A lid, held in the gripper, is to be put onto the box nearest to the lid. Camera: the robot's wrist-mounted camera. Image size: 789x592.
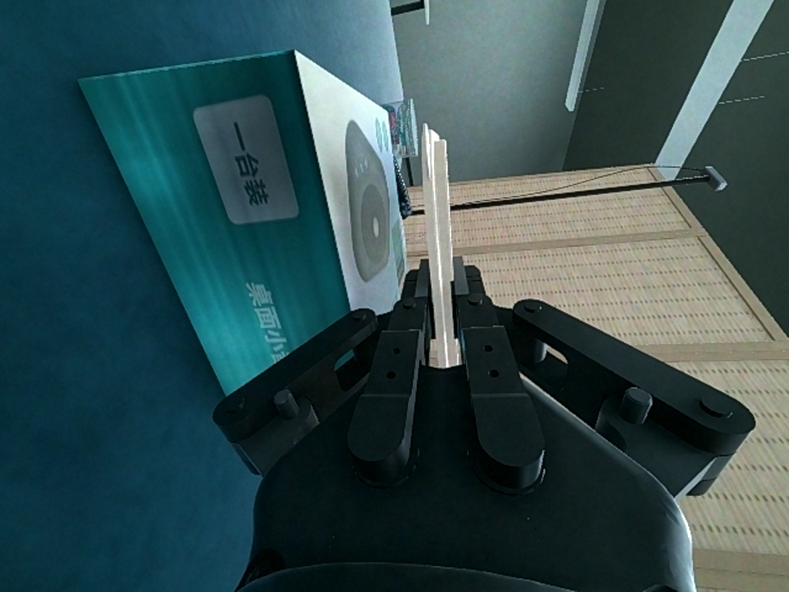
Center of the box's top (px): [383, 239]
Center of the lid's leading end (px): [437, 240]
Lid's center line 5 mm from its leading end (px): [445, 239]
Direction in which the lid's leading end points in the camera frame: [-0.98, 0.06, 0.19]
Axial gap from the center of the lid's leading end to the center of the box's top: 34.7 mm
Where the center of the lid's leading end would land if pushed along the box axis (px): [388, 244]
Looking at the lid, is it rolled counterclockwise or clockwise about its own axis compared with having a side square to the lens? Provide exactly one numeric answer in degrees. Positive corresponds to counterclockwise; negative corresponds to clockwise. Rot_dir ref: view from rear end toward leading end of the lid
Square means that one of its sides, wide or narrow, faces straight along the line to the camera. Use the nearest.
16
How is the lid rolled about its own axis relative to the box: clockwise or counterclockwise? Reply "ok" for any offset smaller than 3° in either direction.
ok
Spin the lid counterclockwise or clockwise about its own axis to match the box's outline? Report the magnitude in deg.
0°
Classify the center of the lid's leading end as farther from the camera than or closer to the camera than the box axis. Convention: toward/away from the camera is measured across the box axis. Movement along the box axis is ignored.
Farther
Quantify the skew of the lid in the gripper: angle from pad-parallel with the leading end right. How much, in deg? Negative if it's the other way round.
-89
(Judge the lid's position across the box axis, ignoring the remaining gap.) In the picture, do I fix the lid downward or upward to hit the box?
Fix it upward in the picture.
